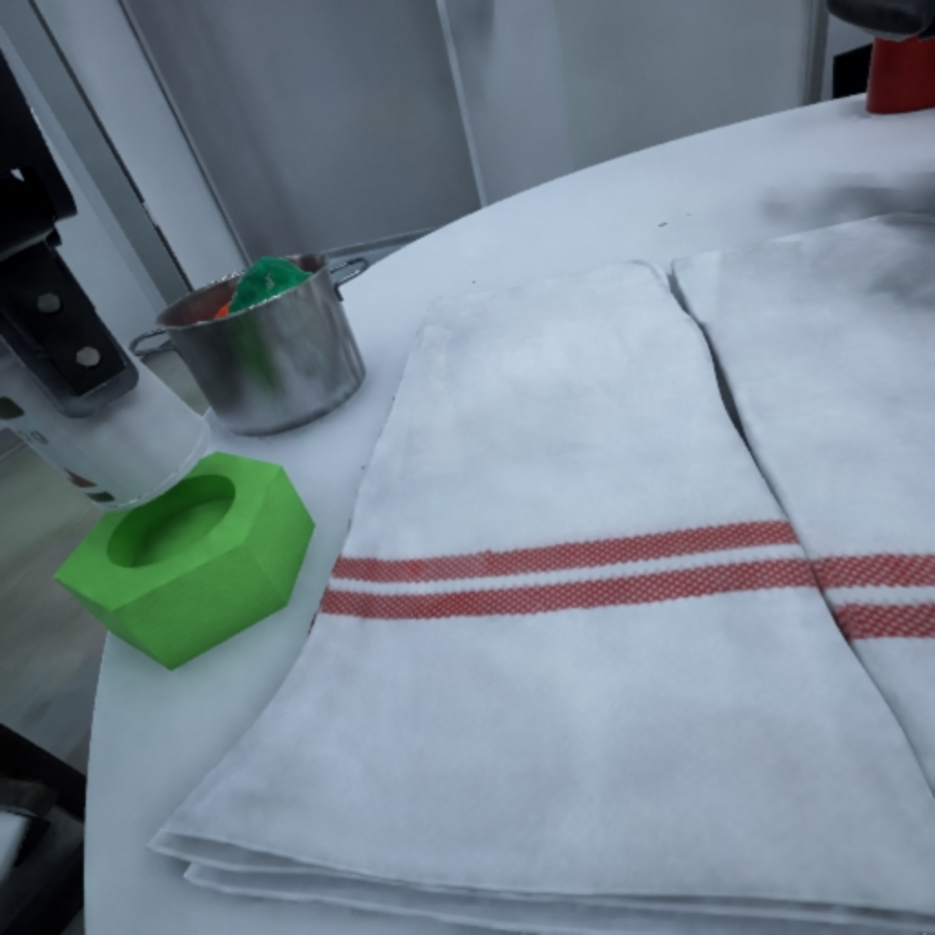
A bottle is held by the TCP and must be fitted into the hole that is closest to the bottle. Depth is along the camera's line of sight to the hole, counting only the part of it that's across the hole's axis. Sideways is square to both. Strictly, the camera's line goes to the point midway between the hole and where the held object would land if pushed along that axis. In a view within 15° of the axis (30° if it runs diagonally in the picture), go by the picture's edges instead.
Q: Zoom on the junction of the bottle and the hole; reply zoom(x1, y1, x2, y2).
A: zoom(20, 350, 300, 630)
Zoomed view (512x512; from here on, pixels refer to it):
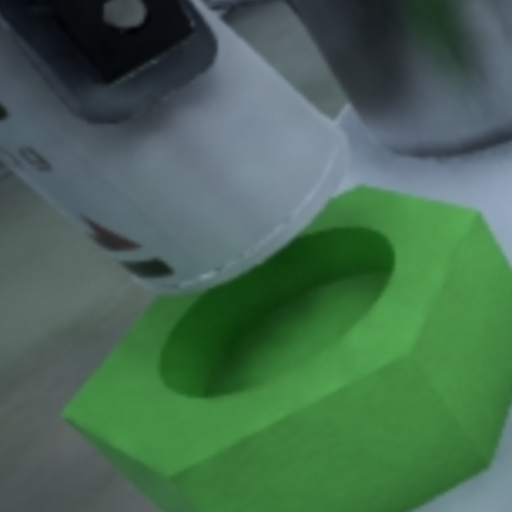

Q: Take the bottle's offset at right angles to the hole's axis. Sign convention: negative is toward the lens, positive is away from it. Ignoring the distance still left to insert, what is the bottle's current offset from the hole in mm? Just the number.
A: 7.4

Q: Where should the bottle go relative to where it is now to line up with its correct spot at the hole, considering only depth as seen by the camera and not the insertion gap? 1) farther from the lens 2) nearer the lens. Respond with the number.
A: 2

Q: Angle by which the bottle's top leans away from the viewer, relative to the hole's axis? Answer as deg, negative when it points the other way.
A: -2.7

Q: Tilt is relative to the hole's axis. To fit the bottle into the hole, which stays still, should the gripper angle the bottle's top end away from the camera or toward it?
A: Angle the top end 2.7 degrees away from the camera.

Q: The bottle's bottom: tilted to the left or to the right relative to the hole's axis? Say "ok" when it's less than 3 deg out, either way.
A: right

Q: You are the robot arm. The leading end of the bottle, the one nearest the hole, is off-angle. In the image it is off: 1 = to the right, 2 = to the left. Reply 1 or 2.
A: 1

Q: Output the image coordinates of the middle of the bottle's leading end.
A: (245, 203)

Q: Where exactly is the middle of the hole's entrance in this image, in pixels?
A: (279, 304)

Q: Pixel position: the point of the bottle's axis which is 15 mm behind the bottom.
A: (187, 146)

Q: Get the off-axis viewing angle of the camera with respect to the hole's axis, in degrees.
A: 63.0 deg

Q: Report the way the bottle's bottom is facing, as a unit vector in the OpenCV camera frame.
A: [0.31, 0.68, 0.67]

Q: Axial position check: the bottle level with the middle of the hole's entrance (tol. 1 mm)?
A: no

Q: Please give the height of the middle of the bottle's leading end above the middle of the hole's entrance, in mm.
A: 17.7 mm

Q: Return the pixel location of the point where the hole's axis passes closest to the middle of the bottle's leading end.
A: (225, 233)

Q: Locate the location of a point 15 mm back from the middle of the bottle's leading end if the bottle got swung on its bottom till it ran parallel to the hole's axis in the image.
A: (197, 138)

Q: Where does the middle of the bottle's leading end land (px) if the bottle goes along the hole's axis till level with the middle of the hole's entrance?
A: (297, 273)
